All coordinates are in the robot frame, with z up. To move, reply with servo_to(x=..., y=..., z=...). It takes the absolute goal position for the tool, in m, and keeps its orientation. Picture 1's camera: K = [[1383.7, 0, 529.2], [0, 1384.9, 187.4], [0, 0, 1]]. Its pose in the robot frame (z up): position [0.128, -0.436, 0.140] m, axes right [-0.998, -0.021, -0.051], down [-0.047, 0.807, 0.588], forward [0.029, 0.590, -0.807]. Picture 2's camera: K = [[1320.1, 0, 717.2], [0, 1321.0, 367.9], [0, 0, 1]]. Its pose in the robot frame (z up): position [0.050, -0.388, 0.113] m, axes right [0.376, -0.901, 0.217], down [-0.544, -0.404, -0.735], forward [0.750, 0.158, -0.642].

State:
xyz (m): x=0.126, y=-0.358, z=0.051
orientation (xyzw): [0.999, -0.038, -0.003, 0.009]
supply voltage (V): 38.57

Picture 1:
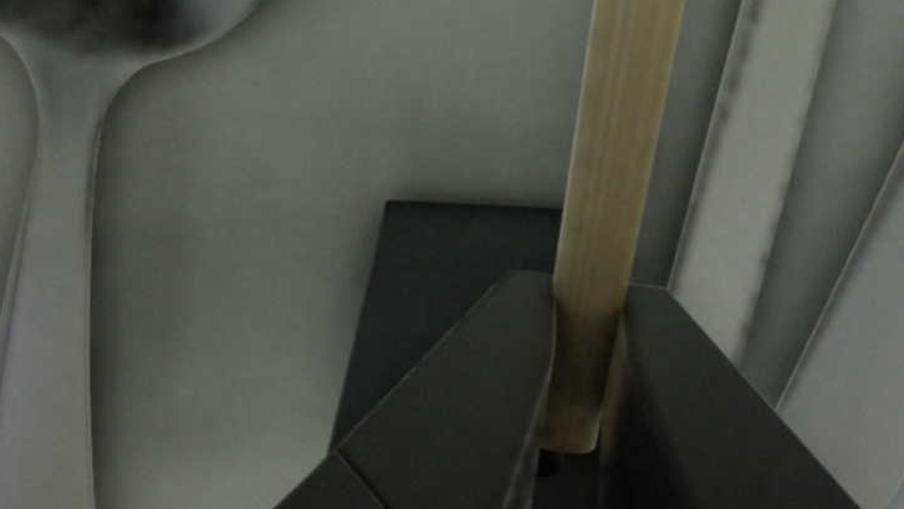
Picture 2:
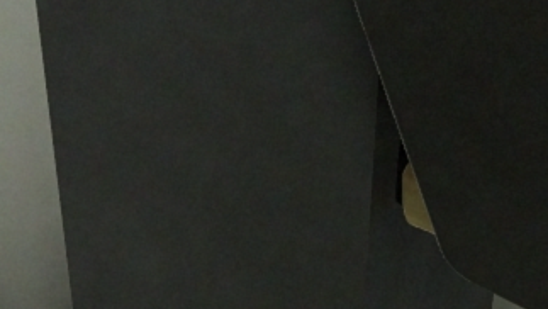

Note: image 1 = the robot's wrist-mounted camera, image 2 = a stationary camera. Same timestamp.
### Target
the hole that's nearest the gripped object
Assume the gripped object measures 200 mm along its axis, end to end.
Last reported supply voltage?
38.57 V

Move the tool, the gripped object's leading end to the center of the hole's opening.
servo_to(x=0.130, y=-0.356, z=0.051)
